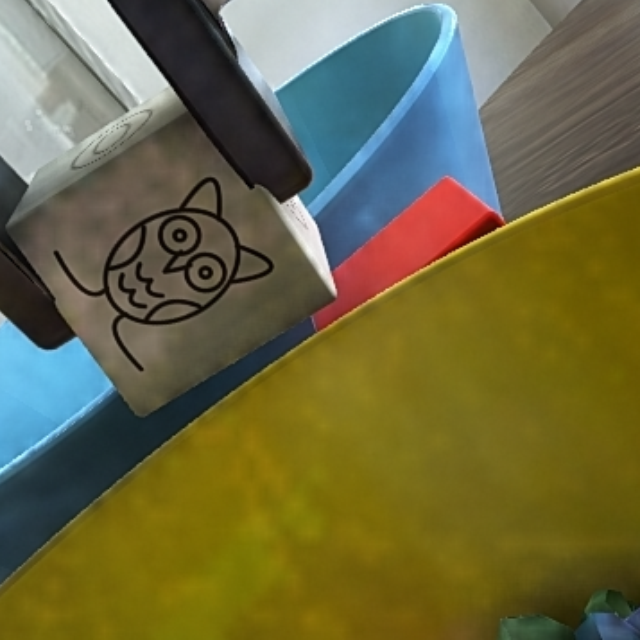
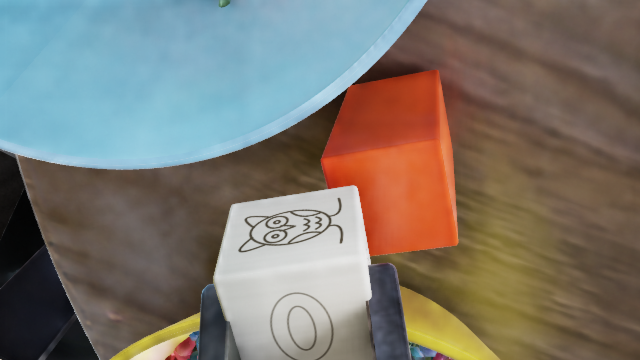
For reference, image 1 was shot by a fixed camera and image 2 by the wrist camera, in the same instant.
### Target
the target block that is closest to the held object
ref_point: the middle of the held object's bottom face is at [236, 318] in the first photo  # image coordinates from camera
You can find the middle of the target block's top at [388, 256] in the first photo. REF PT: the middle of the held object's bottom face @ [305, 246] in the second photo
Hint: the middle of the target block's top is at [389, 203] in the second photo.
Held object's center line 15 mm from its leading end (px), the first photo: [175, 229]
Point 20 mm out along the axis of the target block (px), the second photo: [384, 246]
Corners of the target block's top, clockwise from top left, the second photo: [318, 158], [440, 139], [459, 247], [345, 261]
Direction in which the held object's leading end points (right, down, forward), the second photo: [0.00, -0.46, 0.89]
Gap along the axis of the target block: 8.4 mm
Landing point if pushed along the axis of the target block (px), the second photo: [311, 229]
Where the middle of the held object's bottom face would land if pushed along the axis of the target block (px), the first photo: [277, 362]
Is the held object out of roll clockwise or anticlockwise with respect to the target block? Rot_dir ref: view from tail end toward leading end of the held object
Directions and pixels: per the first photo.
Clockwise
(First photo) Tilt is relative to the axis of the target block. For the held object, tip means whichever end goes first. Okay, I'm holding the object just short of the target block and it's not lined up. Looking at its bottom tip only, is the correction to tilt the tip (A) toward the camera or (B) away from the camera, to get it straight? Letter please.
A
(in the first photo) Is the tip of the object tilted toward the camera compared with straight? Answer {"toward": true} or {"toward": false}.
{"toward": false}
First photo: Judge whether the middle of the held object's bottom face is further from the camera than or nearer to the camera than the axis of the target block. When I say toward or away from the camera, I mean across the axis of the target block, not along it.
Nearer
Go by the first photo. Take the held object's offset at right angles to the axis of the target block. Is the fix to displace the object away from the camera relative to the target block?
Yes
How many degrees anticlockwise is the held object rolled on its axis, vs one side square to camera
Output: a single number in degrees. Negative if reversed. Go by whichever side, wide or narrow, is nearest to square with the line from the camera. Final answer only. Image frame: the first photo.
-11
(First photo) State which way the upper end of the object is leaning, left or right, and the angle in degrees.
Right, 8 degrees
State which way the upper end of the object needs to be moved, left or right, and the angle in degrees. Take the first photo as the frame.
Left, 8 degrees
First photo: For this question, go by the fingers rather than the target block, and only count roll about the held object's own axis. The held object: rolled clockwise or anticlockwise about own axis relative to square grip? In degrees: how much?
Anticlockwise, 2 degrees
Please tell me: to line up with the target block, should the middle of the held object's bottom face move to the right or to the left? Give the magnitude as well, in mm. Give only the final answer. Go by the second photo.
Right, 17.3 mm
